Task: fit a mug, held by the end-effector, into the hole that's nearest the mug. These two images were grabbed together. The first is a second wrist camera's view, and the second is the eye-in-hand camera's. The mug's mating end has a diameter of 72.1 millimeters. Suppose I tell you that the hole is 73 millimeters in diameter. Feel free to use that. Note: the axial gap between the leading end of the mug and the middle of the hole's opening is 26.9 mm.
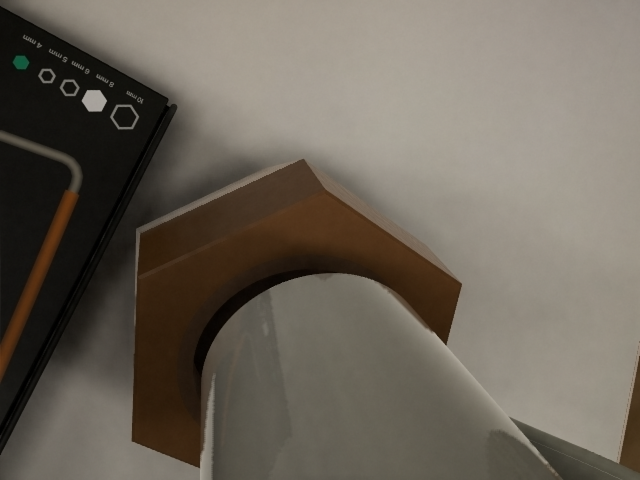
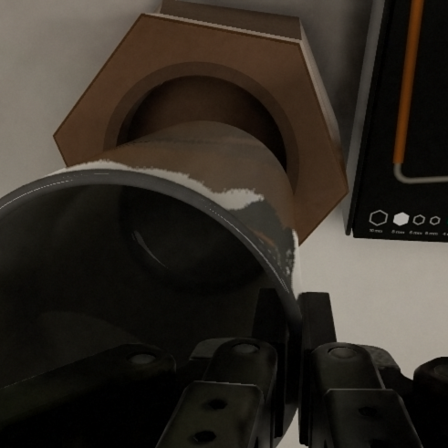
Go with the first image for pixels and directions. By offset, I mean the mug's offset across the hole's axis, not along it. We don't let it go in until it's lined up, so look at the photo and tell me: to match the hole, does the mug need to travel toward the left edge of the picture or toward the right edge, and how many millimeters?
Toward the left edge, 4.4 mm
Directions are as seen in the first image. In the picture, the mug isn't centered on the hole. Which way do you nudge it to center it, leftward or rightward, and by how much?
Leftward, 4.4 mm
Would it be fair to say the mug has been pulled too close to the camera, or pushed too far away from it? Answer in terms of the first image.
pulled
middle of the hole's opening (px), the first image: [299, 362]
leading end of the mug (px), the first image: [318, 375]
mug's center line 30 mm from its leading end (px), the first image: [344, 444]
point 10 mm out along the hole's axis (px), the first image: [305, 379]
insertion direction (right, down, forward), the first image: [-0.23, -0.40, 0.89]
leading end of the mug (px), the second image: [205, 210]
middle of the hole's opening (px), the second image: [200, 164]
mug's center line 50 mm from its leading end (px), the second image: [181, 249]
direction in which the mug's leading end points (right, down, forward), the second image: [0.07, -0.33, 0.94]
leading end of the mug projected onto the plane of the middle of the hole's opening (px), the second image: [215, 193]
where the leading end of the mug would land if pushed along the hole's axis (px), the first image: [300, 327]
